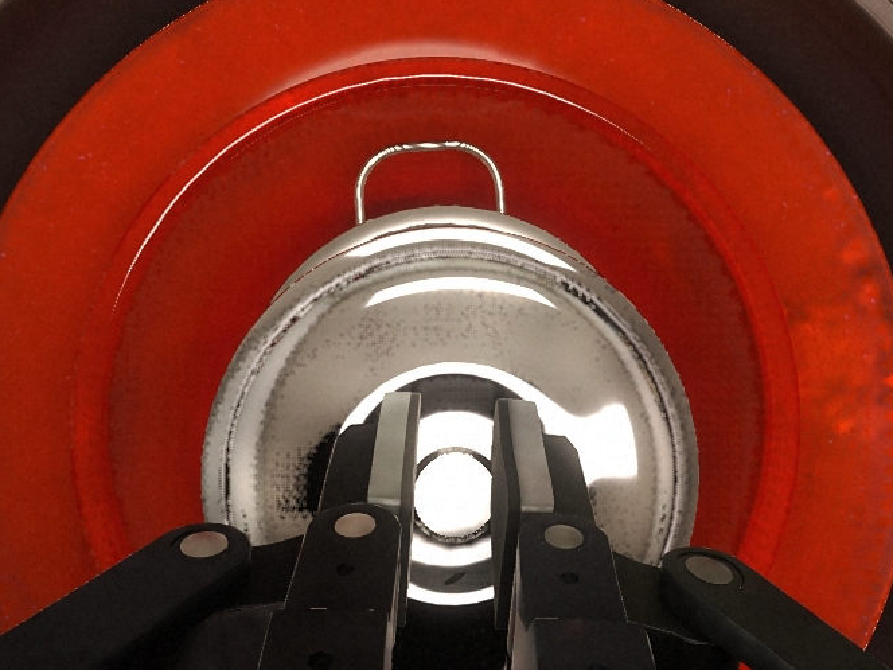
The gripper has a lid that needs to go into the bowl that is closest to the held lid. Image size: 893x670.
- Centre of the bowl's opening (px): (443, 408)
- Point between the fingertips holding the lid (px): (457, 440)
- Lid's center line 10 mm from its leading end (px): (454, 485)
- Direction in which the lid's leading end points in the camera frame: [-0.05, 0.01, 1.00]
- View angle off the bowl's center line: 1 deg
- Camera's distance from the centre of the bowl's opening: 20.2 cm

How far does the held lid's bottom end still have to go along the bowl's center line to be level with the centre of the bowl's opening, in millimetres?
Can't tell exactly from nearly end-on: probably 18 to 39 mm. A side view would settle it.
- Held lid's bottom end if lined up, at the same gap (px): (445, 410)
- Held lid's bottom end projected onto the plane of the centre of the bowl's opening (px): (450, 465)

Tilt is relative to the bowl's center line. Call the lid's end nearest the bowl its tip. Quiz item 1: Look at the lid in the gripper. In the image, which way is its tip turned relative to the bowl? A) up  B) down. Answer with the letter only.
A

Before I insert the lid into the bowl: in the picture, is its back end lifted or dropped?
Dropped

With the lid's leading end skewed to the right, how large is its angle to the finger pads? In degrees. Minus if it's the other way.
0

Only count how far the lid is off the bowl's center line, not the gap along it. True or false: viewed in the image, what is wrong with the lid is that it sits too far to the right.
True

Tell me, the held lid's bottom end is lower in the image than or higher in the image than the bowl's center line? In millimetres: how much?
12.4 mm lower

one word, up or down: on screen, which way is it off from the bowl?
down
